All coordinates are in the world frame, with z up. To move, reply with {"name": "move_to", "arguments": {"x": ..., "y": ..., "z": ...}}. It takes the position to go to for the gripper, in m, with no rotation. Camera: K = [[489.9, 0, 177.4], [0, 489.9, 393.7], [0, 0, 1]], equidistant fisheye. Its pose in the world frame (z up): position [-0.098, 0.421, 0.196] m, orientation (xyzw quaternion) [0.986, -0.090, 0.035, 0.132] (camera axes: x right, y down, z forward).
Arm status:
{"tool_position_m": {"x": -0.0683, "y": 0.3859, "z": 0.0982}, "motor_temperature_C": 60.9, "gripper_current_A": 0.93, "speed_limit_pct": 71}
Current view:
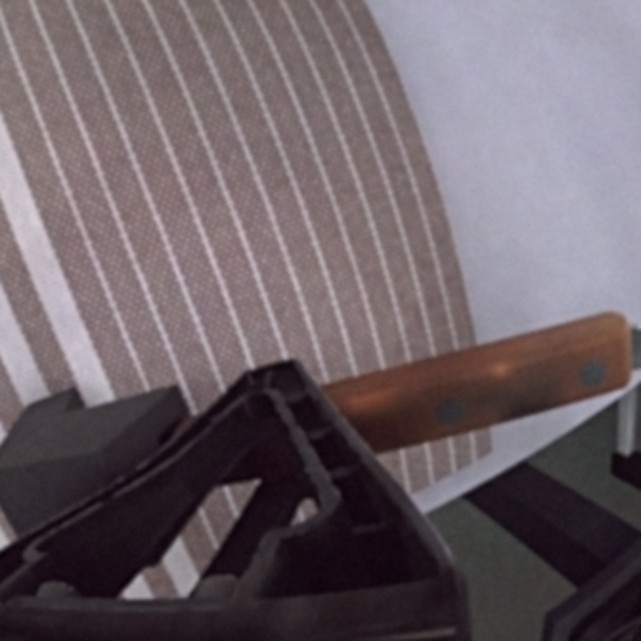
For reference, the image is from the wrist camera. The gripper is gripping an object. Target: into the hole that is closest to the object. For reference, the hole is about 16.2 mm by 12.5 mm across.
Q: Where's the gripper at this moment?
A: {"x": -0.0683, "y": 0.3859, "z": 0.0982}
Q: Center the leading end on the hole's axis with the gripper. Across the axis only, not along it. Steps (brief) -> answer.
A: Now at {"x": -0.0683, "y": 0.3859, "z": 0.0982}
Move by {"x": 0.0010, "y": -0.0006, "z": -0.0013}
x: -0.0683 + 0.0010 = -0.0673
y: 0.3859 - 0.0006 = 0.3853
z: 0.0982 - 0.0013 = 0.0969
=> {"name": "move_to", "arguments": {"x": -0.0673, "y": 0.3853, "z": 0.0969}}
